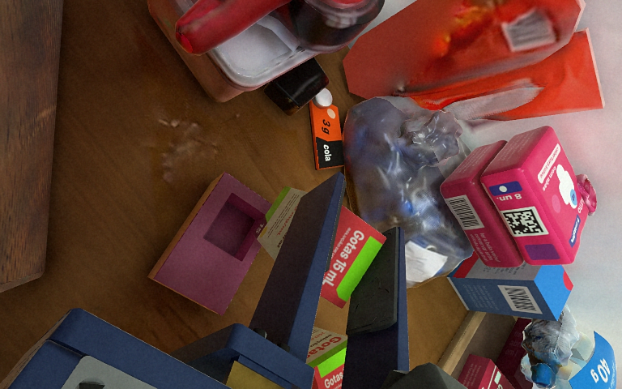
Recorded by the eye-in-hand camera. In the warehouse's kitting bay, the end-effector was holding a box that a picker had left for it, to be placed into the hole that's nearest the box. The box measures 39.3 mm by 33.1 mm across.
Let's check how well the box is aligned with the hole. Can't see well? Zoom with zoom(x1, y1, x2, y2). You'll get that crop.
zoom(160, 80, 420, 340)
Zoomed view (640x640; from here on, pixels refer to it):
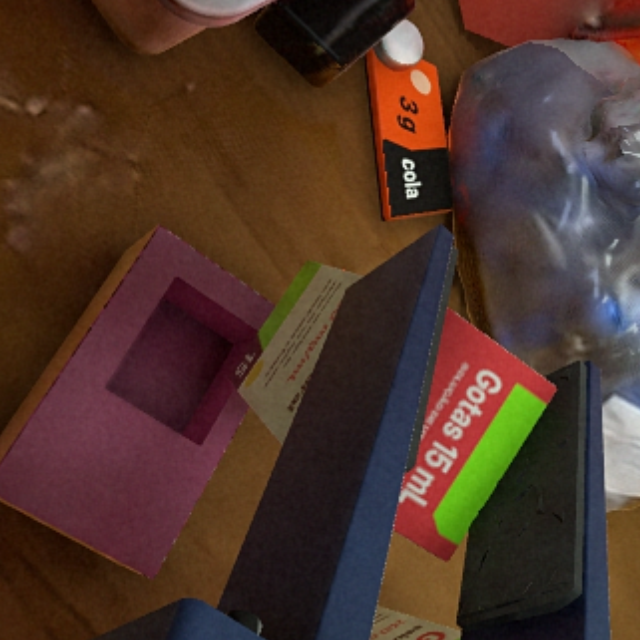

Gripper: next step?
Swing the box's rear end 13° up in the image and 14° away from the camera, pivoting on its leading end. Shift the box 6.4 mm up in the image and 23.3 mm towards the camera. Then guide it straight in.
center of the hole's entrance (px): (188, 360)
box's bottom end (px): (315, 350)
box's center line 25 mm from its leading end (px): (341, 367)
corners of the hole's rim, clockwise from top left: (176, 275), (264, 335), (201, 447), (103, 387)
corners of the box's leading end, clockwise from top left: (307, 258), (398, 323), (322, 439), (225, 378)
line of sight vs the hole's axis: 18°
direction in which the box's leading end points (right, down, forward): [-0.32, -0.10, 0.94]
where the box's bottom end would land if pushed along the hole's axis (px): (263, 362)
